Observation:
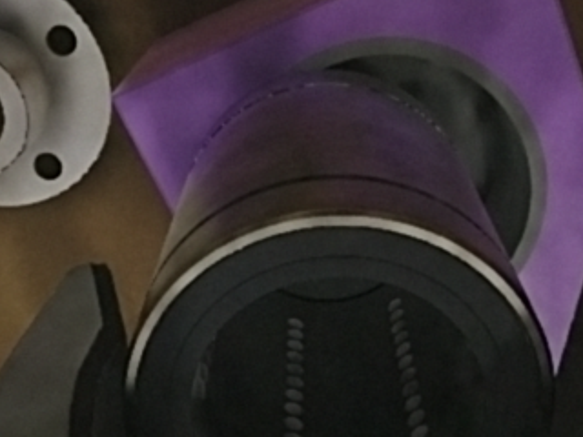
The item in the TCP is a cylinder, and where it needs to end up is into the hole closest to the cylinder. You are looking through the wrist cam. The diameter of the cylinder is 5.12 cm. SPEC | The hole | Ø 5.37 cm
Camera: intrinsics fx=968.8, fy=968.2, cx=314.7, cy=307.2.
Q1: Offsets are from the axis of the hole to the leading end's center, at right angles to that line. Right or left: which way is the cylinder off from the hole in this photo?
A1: It's off to the left.

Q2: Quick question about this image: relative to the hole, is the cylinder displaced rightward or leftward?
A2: It's displaced leftward.

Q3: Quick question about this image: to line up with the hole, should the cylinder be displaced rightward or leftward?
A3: It should be displaced rightward.
